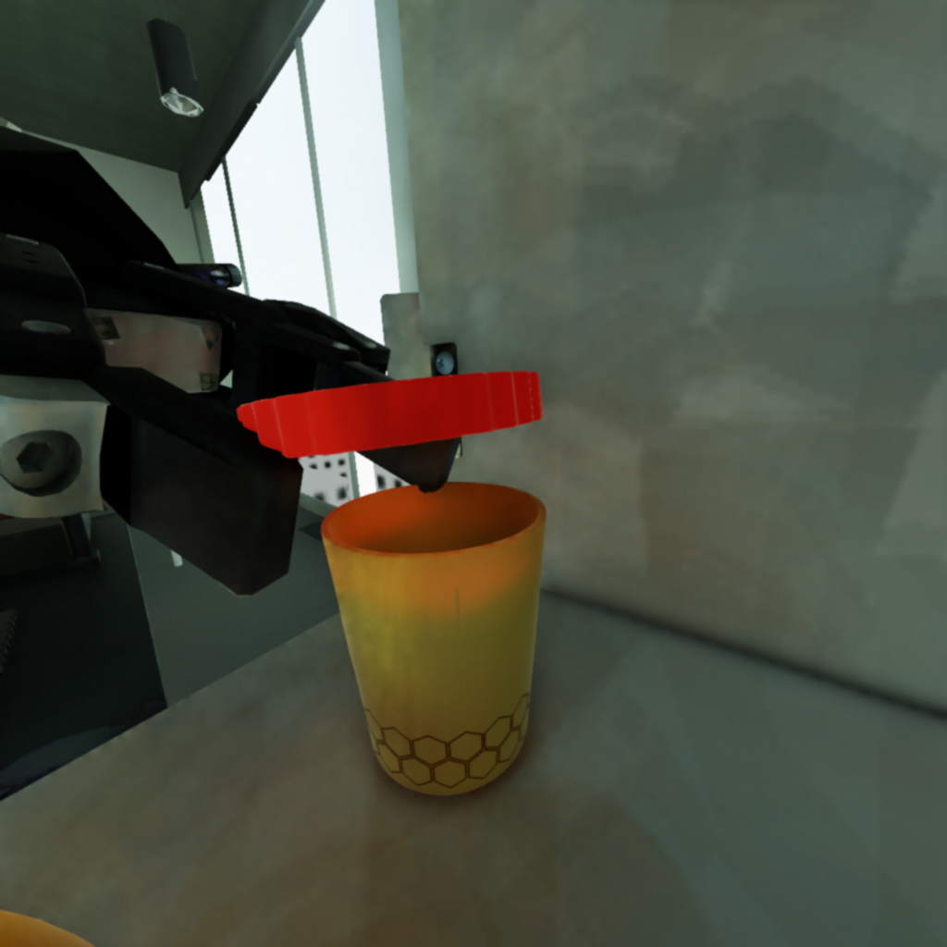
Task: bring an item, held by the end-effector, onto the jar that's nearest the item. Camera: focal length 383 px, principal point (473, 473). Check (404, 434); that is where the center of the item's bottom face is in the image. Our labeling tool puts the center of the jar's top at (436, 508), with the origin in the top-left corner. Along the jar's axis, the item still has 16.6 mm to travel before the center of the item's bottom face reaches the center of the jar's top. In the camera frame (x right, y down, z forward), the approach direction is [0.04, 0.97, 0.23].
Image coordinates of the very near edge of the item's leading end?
(396, 447)

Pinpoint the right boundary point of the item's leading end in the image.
(536, 416)

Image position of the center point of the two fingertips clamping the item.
(400, 489)

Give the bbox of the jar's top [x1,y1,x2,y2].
[321, 481, 545, 556]

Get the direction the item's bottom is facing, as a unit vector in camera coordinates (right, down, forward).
[0.12, 0.98, 0.18]

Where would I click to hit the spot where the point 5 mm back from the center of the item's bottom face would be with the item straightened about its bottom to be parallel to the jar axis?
(401, 406)

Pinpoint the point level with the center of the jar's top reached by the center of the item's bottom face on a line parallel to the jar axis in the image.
(411, 519)

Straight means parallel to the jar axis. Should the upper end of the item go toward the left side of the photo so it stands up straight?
No

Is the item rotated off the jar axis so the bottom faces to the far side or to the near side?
near side

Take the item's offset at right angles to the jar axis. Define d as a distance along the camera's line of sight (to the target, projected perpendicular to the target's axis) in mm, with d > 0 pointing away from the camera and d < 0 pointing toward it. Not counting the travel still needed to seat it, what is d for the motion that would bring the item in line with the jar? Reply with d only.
5.4

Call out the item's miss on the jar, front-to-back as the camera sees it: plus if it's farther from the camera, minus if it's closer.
-5.4 mm
